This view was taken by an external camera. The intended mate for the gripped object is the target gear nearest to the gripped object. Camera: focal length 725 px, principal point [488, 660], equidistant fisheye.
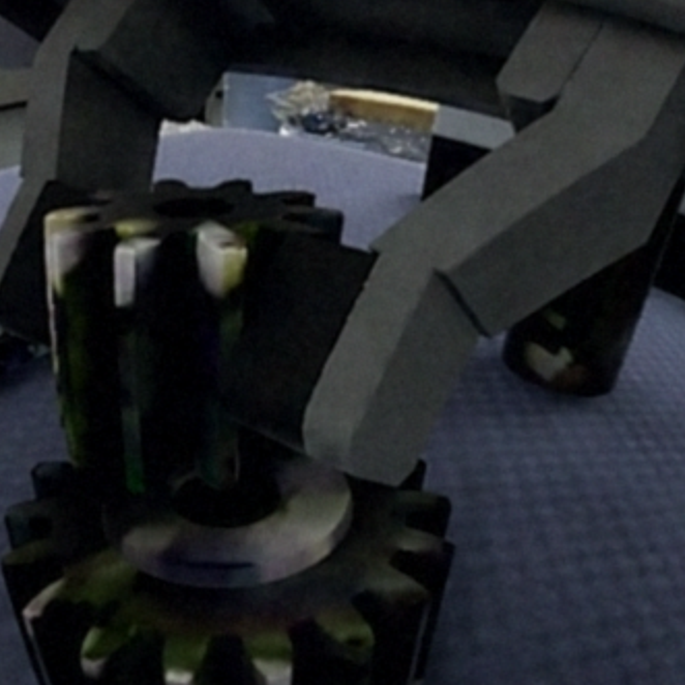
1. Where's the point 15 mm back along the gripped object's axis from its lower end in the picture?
[189, 297]
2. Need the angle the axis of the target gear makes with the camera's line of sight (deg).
55
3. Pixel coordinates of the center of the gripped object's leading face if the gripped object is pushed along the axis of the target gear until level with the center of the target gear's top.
[189, 437]
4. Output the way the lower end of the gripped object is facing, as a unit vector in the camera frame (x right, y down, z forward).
[-0.23, 0.65, 0.72]
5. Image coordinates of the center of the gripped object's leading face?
[188, 419]
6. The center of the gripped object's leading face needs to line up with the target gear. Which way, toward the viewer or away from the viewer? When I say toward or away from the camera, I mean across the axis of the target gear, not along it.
toward
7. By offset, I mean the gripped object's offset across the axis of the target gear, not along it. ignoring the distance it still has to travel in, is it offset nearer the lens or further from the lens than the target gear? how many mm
further from the lens, 10 mm
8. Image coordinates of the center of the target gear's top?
[227, 486]
